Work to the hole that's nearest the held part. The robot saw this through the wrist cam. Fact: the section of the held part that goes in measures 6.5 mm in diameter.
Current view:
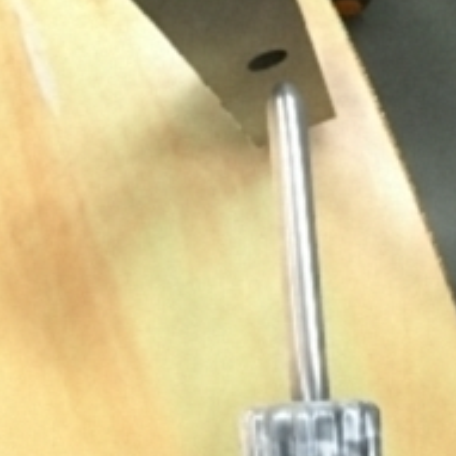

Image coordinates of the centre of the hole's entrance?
[267, 60]
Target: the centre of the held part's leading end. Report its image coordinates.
[284, 85]
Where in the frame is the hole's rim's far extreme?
[270, 67]
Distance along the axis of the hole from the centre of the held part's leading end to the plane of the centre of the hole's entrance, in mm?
7.0 mm
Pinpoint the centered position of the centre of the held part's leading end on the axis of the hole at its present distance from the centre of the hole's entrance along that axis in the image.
[283, 91]
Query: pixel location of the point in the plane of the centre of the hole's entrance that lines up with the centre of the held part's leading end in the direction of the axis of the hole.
[267, 53]
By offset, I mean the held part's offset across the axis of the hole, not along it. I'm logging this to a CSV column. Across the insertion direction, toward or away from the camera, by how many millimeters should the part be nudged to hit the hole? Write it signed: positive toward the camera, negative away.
-3.0
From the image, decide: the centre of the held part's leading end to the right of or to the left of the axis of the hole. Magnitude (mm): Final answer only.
right, 0.6 mm
